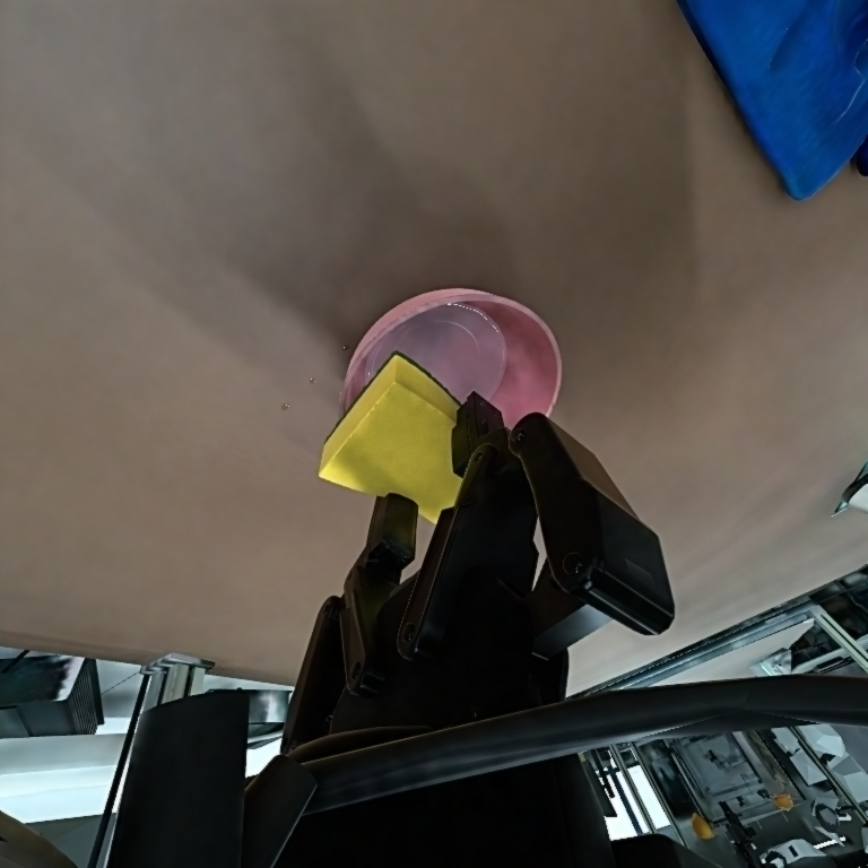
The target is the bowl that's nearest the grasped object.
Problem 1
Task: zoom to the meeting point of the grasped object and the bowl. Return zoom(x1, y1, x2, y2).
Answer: zoom(210, 80, 680, 550)
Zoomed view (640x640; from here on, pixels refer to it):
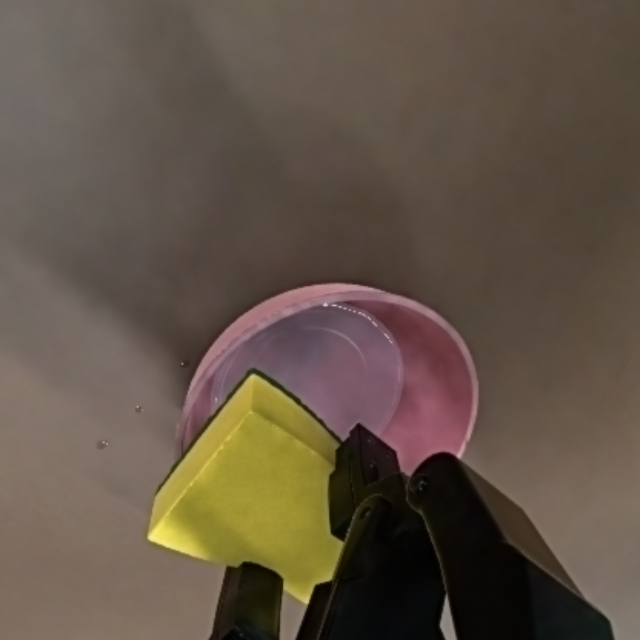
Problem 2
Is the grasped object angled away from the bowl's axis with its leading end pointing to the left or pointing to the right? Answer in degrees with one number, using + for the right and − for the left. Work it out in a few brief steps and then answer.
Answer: Leading end at x=301, y=487
30 mm back along its center line: x=308, y=538
If it were straight, that would be at x=320, y=538
The difference has a component of 10.4 px to the left
At about 2.62 px/mm, that's 10.4 / 2.62 = 4.0 mm
Its tail end leans asin(4.0 / 30) = 8° that way, so its leading end points to the right
Answer: 8
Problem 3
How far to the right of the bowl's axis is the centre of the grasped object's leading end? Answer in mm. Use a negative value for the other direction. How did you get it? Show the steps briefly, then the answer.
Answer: Leading end at x=301, y=487, bowl at x=334, y=448
Gap along the axis ≈ 11.0 mm
Pushed straight in, it lands at x=295, y=471
Its miss has a component of 44.8 px to the left
Scale that way ≈ 2.28 px/mm
Offset = 44.8 / 2.28 = 19.6 mm
Answer: -19.6
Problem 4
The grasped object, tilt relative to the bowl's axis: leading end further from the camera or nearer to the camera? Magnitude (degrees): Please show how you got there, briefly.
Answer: Leading end at x=301, y=487
30 mm back along its center line: x=308, y=538
If it were straight, that would be at x=320, y=538
The difference has a component of 4.0 px nearer to the camera
At about 1.71 px/mm, that's 4.0 / 1.71 = 2.3 mm
Its tail end leans asin(2.3 / 30) = 4° that way, so its leading end points further from the camera
Answer: 4° further
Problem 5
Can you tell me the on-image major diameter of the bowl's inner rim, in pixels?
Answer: 304
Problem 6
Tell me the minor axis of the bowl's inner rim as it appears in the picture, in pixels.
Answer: 231
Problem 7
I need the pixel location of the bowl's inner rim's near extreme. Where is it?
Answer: x=284, y=315
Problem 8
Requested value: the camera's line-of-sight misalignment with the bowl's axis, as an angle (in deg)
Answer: 41
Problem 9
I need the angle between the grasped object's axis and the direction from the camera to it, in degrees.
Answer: 41
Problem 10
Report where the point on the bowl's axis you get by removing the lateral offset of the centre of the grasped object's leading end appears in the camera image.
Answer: x=342, y=464
